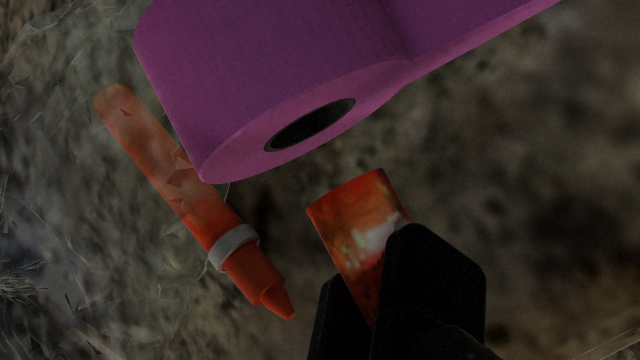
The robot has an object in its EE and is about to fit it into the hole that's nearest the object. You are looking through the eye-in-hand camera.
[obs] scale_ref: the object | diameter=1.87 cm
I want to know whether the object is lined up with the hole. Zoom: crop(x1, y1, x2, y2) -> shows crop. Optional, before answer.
crop(170, 40, 390, 260)
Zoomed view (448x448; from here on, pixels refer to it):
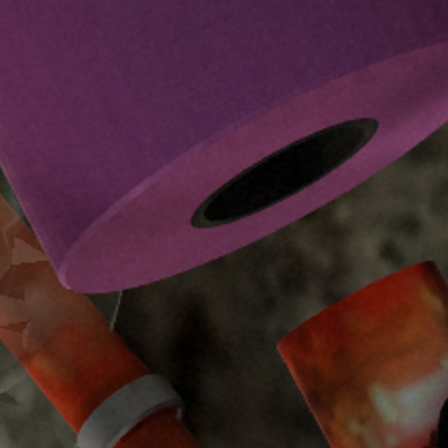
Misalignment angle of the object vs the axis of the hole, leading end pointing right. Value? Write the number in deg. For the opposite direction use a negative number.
0
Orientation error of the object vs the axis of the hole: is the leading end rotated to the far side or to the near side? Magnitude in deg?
0°
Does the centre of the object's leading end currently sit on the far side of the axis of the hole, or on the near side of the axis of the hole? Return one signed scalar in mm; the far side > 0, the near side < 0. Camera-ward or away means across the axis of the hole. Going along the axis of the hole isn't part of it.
-2.5
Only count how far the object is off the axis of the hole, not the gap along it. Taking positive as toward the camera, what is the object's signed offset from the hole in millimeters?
+2.5 mm
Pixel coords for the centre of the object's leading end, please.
[355, 304]
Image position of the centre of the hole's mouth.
[284, 174]
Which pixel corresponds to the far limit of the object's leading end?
[360, 314]
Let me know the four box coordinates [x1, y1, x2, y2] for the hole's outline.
[203, 126, 365, 221]
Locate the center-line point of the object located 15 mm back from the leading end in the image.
[424, 431]
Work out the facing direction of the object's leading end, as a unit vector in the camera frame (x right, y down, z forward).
[-0.47, -0.87, 0.15]
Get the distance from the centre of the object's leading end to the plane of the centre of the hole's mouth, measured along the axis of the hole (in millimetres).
16.4 mm
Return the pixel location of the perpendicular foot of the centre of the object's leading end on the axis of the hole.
[357, 307]
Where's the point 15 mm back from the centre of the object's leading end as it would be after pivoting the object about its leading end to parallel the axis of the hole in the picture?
[425, 431]
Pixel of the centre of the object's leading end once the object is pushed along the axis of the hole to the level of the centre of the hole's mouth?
[282, 170]
